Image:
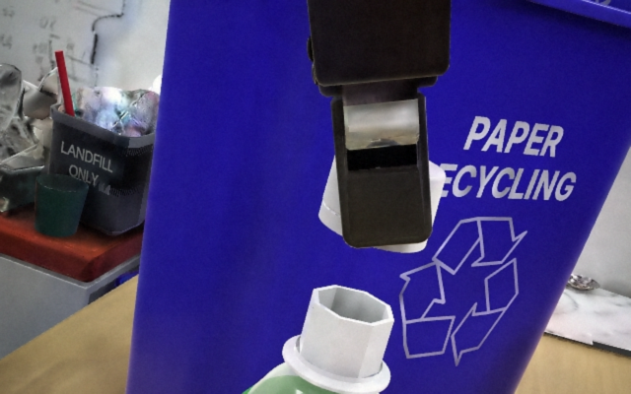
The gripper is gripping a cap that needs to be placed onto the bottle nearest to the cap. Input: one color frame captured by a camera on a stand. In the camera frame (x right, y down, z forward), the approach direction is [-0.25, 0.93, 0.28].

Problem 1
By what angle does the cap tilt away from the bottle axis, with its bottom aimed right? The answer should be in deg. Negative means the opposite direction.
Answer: 0
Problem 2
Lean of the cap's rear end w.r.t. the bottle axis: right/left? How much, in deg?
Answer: 0°
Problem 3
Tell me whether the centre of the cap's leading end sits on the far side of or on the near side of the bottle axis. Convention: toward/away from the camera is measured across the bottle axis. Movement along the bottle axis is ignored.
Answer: Near side
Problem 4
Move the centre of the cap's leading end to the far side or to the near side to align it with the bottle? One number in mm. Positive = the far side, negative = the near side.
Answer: +6
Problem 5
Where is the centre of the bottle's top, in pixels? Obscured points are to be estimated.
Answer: (353, 304)
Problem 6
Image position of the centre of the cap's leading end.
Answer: (371, 230)
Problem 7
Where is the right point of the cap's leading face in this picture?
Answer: (425, 246)
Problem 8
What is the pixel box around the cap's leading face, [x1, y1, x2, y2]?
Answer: [318, 209, 425, 253]
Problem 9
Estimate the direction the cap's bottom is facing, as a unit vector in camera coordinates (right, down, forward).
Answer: [-0.25, 0.93, 0.27]
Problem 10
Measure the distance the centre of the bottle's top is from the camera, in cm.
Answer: 23.3 cm
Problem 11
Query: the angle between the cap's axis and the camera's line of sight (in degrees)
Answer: 73°
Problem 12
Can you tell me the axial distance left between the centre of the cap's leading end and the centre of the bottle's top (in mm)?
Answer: 25 mm
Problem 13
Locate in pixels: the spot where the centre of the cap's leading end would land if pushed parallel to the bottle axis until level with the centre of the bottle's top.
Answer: (348, 311)
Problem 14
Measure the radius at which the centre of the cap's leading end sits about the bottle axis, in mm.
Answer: 6 mm
